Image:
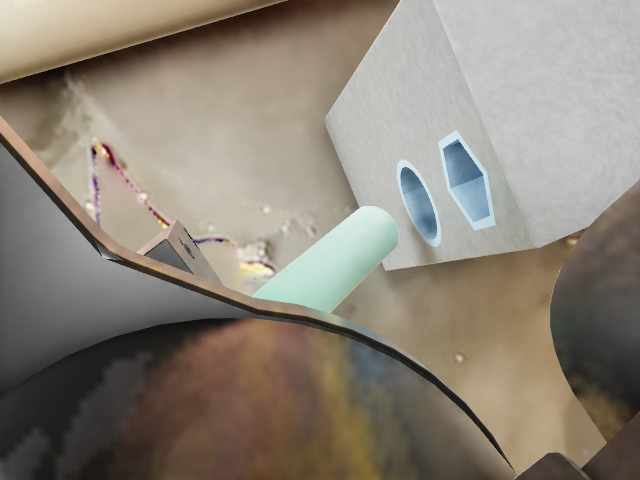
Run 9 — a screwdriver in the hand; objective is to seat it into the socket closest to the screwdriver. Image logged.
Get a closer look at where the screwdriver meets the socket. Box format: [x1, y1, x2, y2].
[240, 90, 480, 330]
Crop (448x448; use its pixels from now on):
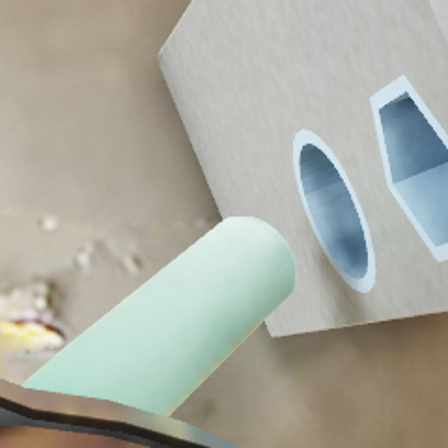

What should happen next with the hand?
Tilt the screwdriver's tail end 17 deg toward the top of the picture and 15 deg further from the camera, pivoting on its leading end. Move the screwdriver 6 mm nearer to the camera. Then push it straight in.
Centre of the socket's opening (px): (332, 211)
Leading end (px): (273, 243)
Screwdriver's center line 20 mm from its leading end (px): (174, 329)
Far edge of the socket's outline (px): (313, 220)
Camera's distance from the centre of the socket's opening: 19.3 cm
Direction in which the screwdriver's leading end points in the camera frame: [0.70, -0.59, 0.40]
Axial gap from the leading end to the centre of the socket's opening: 8 mm
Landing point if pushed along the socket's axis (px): (323, 222)
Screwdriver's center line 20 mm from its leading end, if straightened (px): (143, 296)
